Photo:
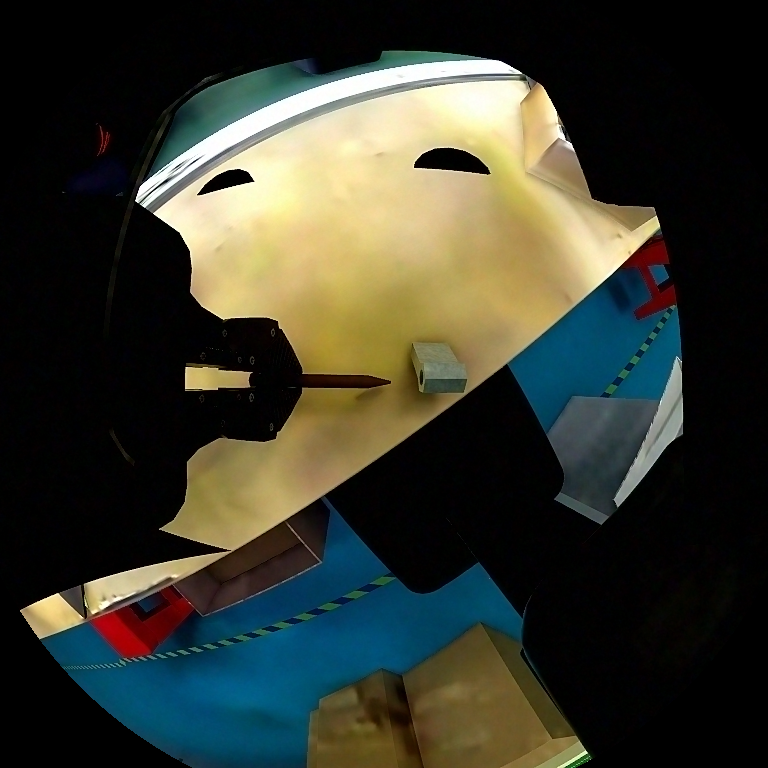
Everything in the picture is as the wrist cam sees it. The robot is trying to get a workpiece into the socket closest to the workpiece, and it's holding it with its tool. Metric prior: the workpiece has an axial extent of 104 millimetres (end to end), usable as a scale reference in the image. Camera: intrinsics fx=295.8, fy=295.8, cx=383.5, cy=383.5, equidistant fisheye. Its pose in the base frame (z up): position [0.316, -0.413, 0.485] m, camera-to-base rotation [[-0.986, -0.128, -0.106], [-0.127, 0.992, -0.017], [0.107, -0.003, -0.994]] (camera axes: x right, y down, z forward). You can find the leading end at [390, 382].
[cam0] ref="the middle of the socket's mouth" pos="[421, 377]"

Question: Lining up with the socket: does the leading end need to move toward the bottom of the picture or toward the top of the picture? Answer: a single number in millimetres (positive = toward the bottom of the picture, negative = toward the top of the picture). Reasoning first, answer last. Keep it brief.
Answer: Leading end at [390, 382], socket at [421, 377]
Gap along the axis ≈ 23.2 mm
Pushed straight in, it lands at [421, 382]
Its miss has a component of 4.8 px toward the bottom of the picture
Scale that way ≈ 1.34 px/mm
Offset = 4.8 / 1.34 = 3.6 mm
=> -3.6
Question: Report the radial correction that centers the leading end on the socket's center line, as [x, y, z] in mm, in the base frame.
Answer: [0.5, -3.6, -1.5]
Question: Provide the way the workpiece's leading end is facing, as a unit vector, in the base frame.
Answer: [-0.99, -0.11, -0.07]
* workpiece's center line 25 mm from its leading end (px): [356, 381]
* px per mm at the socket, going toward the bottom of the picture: 1.3
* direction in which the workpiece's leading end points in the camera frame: [0.99, 0.02, 0.17]
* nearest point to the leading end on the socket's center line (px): [390, 377]
